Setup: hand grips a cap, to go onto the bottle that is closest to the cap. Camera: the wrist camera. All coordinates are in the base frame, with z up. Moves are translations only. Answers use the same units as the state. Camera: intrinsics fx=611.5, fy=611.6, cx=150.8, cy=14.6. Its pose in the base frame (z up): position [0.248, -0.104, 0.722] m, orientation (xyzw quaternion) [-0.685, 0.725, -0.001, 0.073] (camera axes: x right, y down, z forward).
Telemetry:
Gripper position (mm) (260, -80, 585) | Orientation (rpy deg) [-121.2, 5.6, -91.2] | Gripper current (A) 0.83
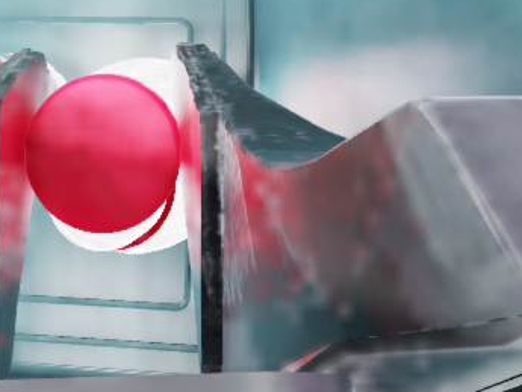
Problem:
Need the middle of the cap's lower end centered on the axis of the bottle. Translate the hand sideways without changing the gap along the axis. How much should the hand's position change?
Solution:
(-11, 3, 0)
